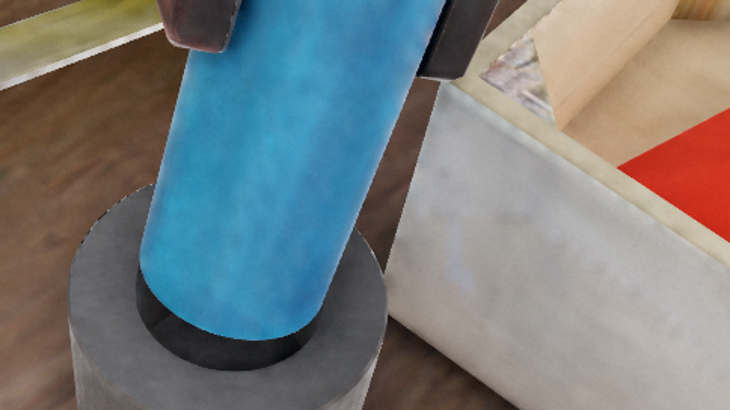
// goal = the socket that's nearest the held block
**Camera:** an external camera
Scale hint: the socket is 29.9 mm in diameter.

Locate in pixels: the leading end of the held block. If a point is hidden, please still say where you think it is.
(232, 274)
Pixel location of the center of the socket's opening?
(231, 290)
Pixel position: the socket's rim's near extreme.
(223, 371)
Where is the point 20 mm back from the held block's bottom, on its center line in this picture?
(266, 173)
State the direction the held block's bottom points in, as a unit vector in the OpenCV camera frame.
[-0.32, 0.69, 0.65]
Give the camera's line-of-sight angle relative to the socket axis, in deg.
35
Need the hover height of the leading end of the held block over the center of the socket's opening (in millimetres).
5
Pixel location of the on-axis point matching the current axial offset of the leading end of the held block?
(233, 272)
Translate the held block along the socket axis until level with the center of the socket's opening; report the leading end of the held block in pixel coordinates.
(230, 291)
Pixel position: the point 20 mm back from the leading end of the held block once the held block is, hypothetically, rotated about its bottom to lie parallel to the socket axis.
(241, 189)
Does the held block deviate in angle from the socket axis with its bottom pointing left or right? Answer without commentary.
Left
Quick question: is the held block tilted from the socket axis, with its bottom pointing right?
No
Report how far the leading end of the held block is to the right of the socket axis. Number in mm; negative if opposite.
0
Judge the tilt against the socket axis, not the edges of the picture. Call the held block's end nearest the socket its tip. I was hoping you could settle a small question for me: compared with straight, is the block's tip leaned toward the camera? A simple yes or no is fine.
Yes
